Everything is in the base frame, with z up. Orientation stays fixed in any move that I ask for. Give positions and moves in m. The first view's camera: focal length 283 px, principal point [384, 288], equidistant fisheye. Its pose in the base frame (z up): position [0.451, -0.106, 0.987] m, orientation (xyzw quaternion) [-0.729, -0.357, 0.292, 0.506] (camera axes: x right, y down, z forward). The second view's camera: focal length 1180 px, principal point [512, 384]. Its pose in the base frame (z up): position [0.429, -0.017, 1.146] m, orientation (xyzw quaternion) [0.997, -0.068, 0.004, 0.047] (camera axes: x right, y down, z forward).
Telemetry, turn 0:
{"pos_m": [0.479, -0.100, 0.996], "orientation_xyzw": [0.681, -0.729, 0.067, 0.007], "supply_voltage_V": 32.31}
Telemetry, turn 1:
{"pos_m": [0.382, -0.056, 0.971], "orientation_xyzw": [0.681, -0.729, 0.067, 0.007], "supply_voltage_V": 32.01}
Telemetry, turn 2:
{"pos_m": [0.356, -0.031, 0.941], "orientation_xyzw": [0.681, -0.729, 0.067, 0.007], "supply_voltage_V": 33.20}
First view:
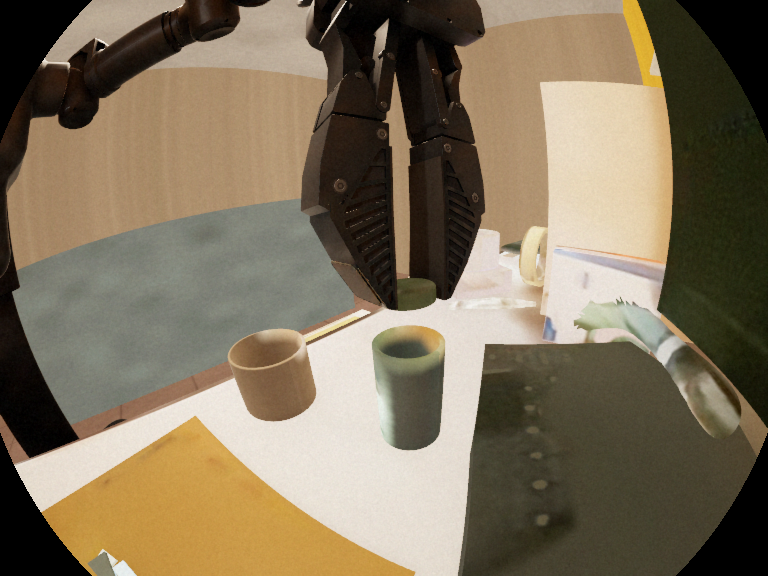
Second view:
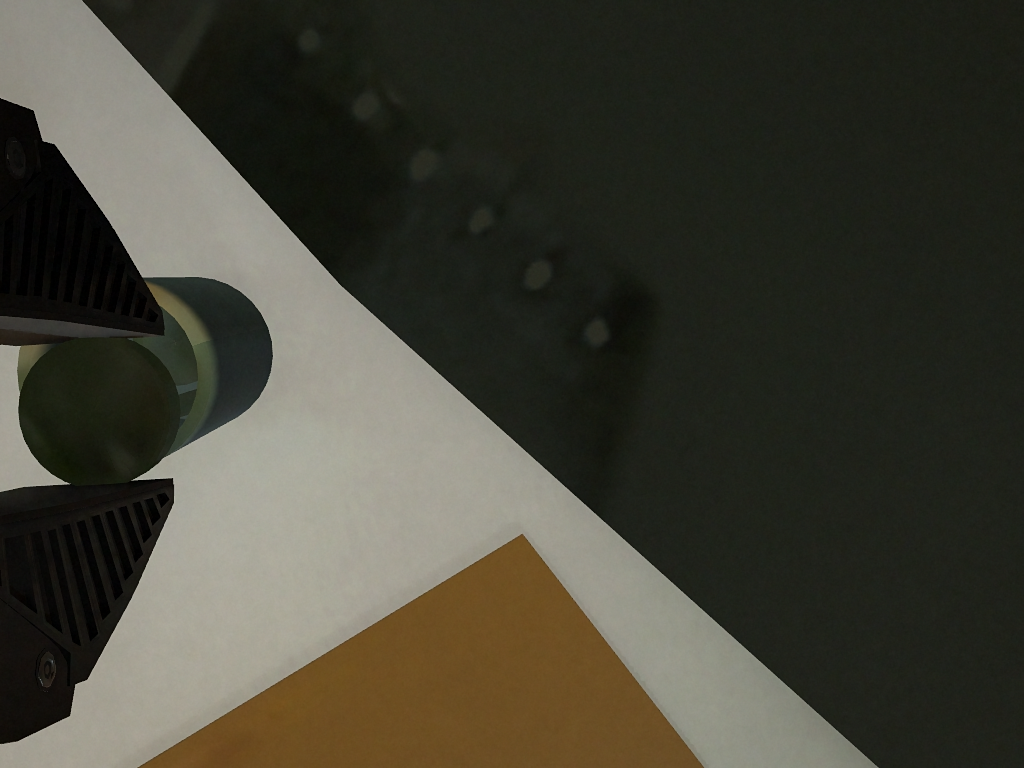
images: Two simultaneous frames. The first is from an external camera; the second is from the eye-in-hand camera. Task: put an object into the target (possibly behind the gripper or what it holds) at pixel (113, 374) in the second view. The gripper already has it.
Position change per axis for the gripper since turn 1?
[-0.026, 0.025, -0.030]
